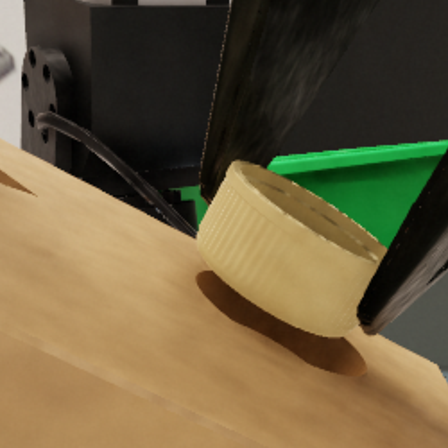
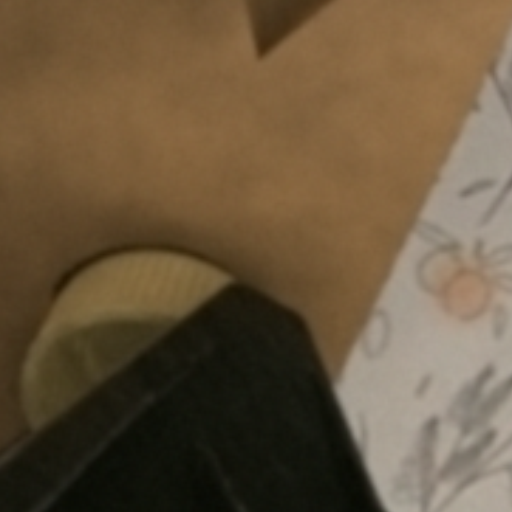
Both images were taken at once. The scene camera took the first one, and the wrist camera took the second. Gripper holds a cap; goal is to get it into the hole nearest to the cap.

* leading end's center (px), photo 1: (272, 287)
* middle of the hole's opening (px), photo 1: (282, 321)
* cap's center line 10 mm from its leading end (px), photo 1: (305, 233)
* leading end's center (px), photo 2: (165, 341)
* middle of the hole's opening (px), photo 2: (156, 344)
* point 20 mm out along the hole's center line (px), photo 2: (132, 447)
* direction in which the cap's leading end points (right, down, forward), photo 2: [0.18, -0.54, 0.82]
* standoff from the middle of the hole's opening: 4.0 mm
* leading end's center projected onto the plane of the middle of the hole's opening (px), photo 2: (169, 322)
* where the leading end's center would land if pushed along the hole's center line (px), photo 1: (260, 308)
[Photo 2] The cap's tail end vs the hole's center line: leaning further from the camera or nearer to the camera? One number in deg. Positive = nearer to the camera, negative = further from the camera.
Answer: -2
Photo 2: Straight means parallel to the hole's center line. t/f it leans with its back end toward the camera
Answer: false
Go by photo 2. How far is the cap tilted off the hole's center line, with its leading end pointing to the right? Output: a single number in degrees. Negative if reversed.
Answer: 3
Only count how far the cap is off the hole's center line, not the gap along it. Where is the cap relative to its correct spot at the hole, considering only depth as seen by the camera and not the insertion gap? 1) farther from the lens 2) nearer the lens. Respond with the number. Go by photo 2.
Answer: 2
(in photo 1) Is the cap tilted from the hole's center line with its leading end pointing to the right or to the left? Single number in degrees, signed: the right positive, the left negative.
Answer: -3
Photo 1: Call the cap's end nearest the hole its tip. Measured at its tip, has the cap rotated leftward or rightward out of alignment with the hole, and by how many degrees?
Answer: Leftward, 3°
